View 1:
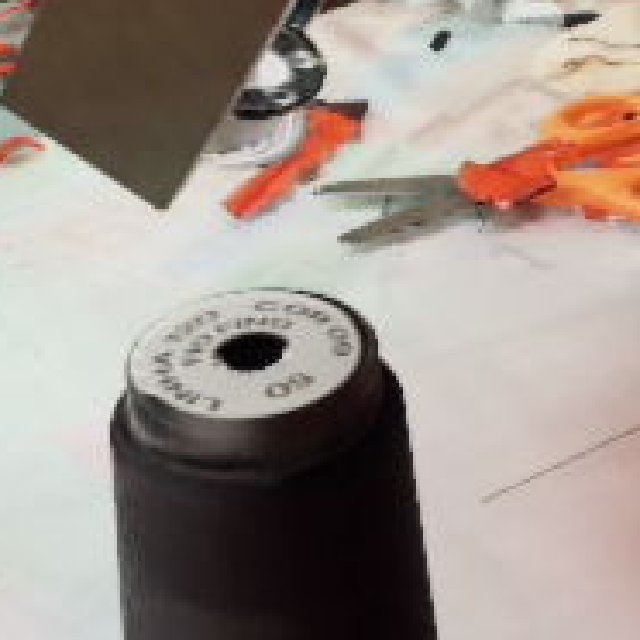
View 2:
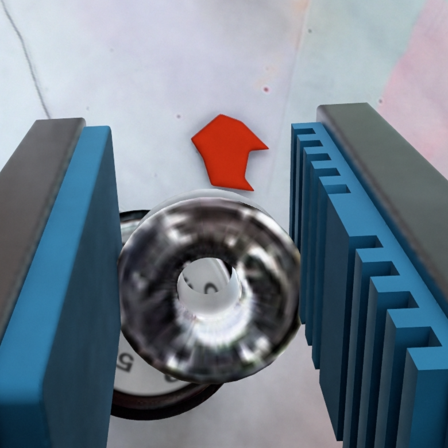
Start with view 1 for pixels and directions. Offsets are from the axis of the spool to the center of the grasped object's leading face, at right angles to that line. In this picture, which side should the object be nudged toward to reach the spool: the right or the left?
It should be nudged toward the right.
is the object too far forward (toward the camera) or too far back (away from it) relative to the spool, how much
too far back, 7.9 mm
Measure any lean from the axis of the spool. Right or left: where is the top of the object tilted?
right
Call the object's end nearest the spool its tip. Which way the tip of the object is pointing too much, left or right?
It points too much to the left.
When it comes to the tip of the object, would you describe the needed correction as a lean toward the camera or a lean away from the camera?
Toward
